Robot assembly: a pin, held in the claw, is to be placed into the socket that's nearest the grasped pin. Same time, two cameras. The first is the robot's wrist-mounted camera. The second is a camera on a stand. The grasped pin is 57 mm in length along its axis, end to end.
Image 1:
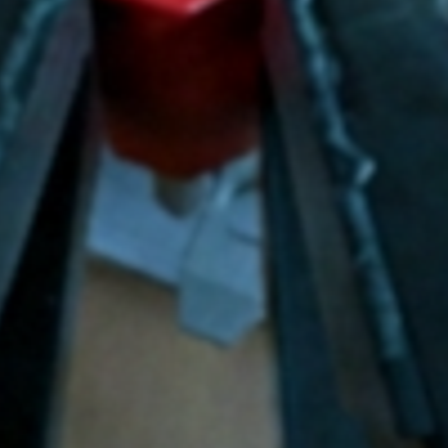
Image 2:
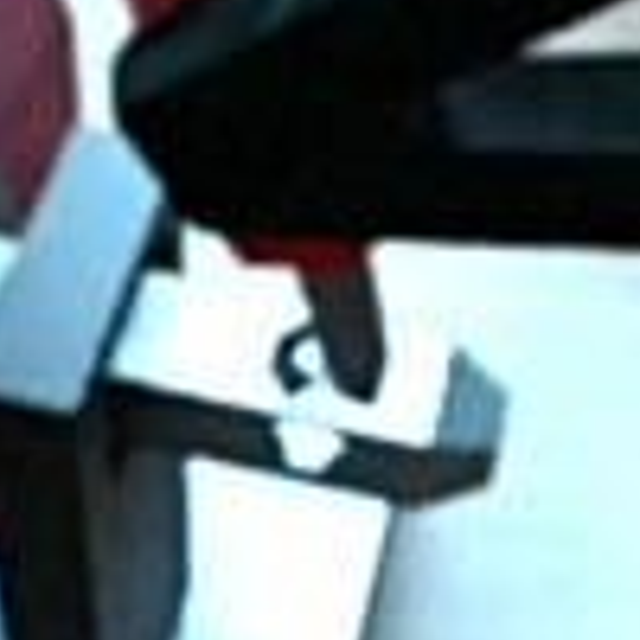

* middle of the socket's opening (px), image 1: [259, 206]
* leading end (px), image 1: [180, 210]
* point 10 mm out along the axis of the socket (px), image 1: [264, 189]
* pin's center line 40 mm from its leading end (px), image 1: [181, 32]
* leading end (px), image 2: [366, 399]
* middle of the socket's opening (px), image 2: [321, 363]
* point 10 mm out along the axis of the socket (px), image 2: [326, 293]
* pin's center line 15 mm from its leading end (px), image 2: [339, 289]
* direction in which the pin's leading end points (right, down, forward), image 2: [0.12, 0.69, 0.72]
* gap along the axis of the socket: 8 mm
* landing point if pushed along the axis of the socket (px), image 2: [360, 451]
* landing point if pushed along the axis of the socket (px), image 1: [180, 221]
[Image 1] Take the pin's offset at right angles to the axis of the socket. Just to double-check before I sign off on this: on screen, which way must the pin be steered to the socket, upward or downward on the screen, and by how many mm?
Upward, 2 mm
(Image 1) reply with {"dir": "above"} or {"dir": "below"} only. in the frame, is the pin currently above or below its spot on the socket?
{"dir": "below"}
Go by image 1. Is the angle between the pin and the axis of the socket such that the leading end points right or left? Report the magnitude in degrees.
left, 1 degree
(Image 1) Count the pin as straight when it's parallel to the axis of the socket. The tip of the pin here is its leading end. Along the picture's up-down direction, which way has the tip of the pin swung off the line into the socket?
Downward
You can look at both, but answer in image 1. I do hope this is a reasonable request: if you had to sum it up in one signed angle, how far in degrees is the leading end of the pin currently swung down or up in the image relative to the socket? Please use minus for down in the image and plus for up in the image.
-11°
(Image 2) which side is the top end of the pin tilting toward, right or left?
left
